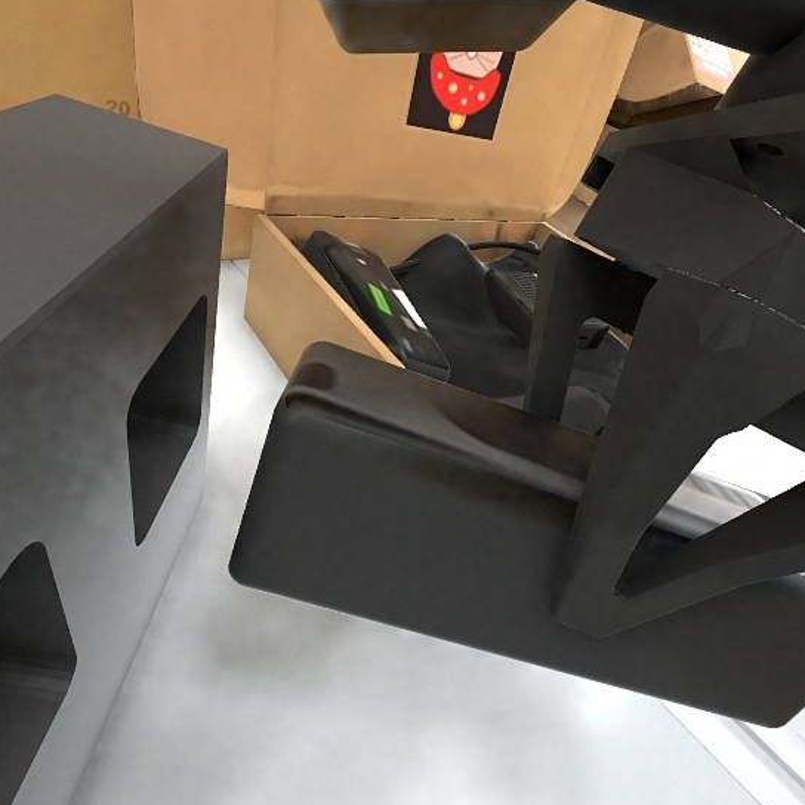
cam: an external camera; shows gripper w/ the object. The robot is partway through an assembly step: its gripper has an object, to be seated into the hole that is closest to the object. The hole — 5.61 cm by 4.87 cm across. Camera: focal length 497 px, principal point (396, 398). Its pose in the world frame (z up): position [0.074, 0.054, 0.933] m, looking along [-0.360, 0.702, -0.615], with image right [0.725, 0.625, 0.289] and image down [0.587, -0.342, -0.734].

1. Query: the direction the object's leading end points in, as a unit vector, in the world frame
[-0.81, -0.59, 0.05]

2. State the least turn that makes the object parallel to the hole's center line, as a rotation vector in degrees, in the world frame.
[2, -2, 2]

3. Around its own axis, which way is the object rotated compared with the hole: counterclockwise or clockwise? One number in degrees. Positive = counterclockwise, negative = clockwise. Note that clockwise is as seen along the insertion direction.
-15

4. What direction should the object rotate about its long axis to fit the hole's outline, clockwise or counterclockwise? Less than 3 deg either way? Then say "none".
counterclockwise

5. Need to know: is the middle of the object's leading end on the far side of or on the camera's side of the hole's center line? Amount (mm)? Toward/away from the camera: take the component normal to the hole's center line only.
15.0 mm to the camera's side

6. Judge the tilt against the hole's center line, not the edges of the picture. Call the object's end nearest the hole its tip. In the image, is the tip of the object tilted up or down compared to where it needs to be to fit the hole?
up

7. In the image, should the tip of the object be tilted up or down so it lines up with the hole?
down

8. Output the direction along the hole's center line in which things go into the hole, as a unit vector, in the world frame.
[-0.78, -0.62, 0.00]

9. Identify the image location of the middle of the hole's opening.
(172, 419)

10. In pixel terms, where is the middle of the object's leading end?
(267, 450)

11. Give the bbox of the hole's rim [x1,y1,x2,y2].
[124, 285, 208, 555]

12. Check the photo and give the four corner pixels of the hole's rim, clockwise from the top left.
(208, 285), (200, 428), (136, 555), (124, 403)

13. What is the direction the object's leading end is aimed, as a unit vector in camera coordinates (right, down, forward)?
[-0.94, -0.31, -0.15]

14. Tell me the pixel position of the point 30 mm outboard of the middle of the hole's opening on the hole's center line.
(284, 446)

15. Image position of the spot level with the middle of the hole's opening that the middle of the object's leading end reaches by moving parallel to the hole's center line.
(153, 424)

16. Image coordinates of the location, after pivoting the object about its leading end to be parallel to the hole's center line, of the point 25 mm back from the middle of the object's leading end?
(366, 473)
